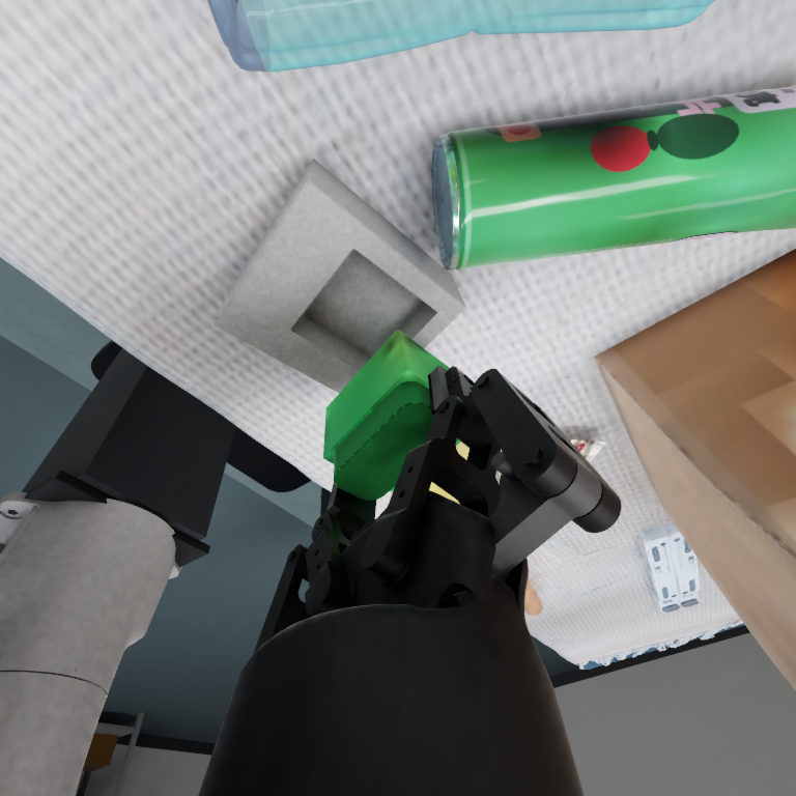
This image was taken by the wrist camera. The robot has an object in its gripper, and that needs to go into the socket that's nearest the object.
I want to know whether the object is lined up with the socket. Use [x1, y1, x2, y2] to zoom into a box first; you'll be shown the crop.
[290, 170, 600, 480]
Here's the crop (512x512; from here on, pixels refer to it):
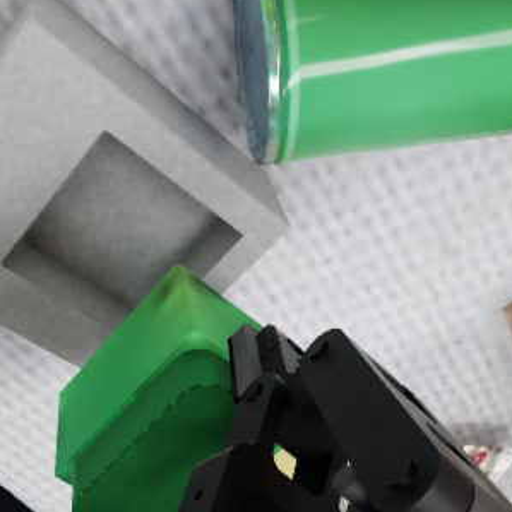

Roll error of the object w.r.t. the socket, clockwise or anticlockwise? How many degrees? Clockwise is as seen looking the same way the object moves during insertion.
Clockwise, 1 degree

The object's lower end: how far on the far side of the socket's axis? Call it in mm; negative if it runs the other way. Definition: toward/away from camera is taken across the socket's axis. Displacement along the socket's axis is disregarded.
26.3

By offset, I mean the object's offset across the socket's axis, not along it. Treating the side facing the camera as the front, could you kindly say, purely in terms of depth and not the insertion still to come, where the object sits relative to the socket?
Behind it

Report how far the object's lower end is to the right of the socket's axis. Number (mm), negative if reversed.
16.9

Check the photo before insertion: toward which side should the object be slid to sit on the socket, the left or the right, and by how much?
The left, 16.9 mm

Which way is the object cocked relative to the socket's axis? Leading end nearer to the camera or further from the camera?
Further

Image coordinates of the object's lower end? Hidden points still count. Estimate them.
(186, 379)

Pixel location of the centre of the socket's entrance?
(122, 249)

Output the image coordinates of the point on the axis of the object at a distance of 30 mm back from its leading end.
(198, 435)

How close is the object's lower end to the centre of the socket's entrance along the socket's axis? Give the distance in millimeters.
45.1 mm

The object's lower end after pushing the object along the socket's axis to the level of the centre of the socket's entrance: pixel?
(174, 303)

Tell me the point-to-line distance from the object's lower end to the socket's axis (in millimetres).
31.3 mm
